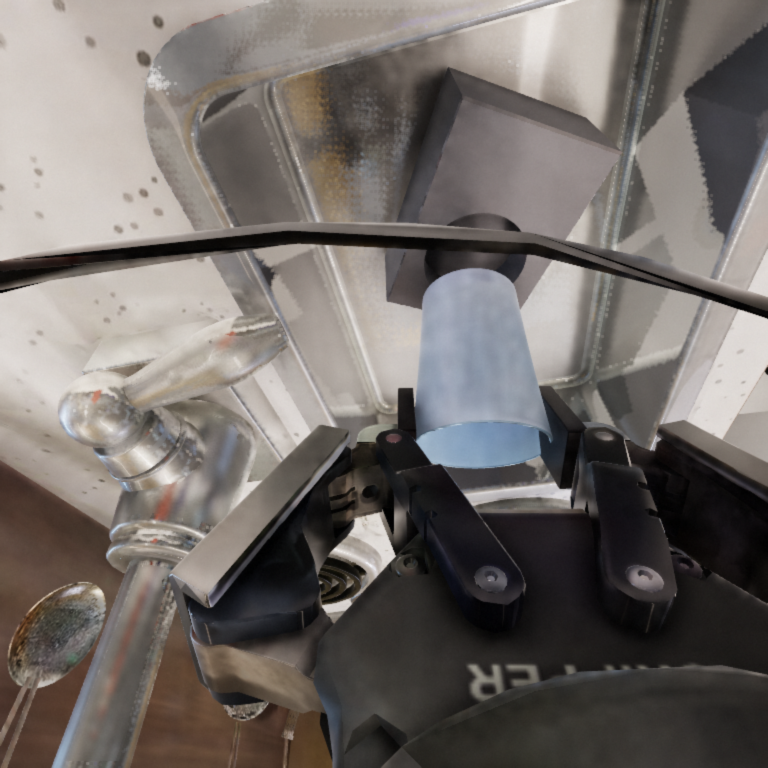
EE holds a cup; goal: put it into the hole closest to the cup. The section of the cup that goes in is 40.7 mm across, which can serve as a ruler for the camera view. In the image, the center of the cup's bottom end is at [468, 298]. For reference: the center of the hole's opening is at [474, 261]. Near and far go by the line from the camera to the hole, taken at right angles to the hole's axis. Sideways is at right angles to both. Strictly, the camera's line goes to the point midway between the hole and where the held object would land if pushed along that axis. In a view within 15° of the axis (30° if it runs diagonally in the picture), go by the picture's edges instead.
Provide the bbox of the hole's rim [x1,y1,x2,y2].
[424, 213, 527, 303]

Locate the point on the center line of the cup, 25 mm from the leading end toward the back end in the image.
[472, 348]

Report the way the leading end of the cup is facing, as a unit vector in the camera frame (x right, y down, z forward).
[0.03, -0.88, 0.47]

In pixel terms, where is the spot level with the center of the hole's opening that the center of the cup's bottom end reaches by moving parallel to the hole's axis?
[464, 283]

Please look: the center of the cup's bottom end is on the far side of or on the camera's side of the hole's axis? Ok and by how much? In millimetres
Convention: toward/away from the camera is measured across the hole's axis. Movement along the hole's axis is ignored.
8.9 mm to the far side

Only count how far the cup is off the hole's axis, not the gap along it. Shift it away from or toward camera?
Toward

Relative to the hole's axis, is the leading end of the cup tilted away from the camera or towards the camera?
towards

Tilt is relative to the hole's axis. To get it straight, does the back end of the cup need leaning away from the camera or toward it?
Toward the camera

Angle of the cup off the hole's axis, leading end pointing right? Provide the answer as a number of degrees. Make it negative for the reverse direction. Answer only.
8
